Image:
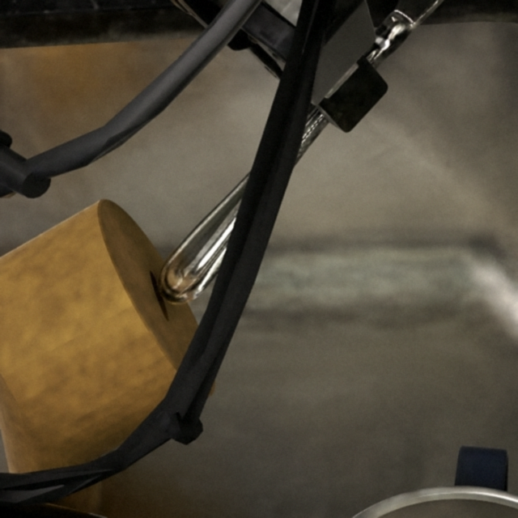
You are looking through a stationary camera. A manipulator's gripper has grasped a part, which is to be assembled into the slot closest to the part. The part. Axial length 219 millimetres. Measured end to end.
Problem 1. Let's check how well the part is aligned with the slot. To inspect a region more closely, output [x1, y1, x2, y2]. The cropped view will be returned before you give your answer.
[90, 180, 300, 390]
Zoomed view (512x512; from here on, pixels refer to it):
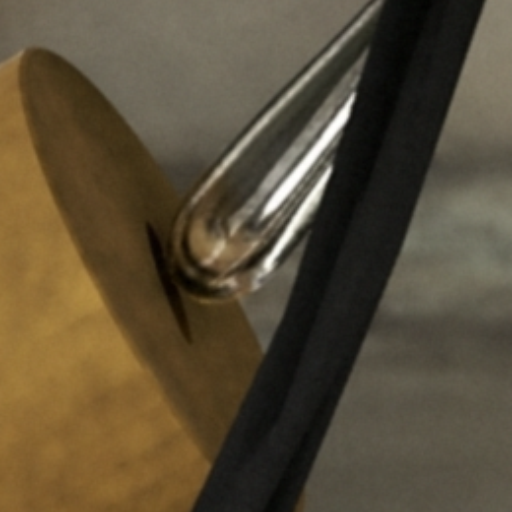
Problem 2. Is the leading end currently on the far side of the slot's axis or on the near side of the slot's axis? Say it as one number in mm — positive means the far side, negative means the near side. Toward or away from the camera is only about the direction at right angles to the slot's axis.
-3.1
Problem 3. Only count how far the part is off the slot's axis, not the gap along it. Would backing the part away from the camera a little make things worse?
No
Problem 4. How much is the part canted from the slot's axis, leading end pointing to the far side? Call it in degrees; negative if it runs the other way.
-6
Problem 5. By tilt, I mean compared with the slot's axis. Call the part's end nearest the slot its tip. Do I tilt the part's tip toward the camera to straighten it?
No.
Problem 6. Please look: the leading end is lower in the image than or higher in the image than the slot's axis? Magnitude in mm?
Lower, 1.4 mm
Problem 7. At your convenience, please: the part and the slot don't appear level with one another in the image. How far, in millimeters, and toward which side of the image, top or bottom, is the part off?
Toward the bottom, 1.4 mm
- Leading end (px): (180, 288)
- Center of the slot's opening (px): (168, 282)
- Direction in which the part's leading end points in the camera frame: [-0.65, 0.76, 0.05]
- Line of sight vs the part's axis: 84 degrees
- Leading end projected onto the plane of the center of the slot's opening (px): (169, 294)
